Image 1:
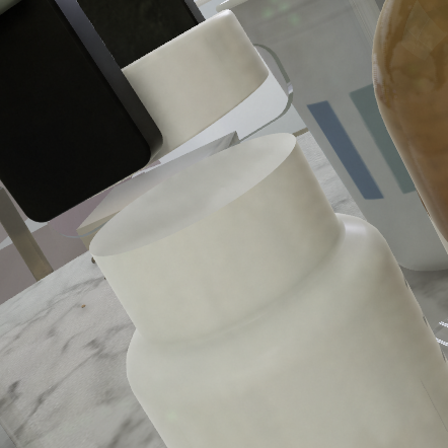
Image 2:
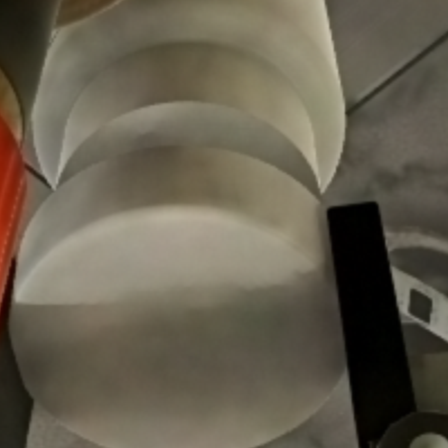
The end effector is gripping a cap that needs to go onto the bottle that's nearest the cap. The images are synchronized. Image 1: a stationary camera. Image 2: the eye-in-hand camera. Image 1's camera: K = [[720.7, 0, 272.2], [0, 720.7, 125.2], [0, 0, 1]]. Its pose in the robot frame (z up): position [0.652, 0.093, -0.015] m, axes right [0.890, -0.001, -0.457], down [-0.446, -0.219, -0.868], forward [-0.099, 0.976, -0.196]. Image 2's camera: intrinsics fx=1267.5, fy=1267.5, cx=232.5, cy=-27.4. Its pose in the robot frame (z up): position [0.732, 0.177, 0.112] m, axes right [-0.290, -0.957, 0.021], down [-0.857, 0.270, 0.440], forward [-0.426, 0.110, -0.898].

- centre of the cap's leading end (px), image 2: (182, 274)
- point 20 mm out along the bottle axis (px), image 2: (186, 307)
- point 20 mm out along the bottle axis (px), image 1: (136, 89)

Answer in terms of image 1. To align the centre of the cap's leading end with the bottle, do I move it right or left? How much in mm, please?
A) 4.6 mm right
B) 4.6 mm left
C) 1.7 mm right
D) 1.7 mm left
C

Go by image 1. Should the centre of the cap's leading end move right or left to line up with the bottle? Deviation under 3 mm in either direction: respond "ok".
ok
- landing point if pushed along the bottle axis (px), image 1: (183, 191)
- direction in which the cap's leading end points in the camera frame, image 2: [-0.02, -0.48, 0.88]
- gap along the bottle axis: 10.3 mm
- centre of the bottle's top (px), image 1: (192, 188)
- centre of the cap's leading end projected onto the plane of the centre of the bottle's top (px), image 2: (183, 230)
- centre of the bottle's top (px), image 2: (187, 217)

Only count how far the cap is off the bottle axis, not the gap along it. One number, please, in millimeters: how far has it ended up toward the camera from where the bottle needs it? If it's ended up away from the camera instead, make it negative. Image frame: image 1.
-1.8 mm
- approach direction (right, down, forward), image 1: [0.46, 0.87, 0.20]
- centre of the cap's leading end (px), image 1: (155, 141)

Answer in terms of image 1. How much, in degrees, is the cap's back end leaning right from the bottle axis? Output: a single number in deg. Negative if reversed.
-2

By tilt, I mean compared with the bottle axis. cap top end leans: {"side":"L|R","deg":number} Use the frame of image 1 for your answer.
{"side":"L","deg":2}

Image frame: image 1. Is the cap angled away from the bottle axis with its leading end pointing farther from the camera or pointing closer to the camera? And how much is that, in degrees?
closer, 1°

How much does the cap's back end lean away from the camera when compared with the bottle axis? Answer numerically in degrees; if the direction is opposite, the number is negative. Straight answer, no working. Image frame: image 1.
+1

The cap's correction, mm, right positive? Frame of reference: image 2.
0.6 mm

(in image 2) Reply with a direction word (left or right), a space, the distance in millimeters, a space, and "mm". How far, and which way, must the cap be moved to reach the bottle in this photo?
right 0.6 mm

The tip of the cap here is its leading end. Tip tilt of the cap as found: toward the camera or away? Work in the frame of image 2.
As found, the tip is tilted 3° toward the camera.

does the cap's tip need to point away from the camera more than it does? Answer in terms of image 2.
yes
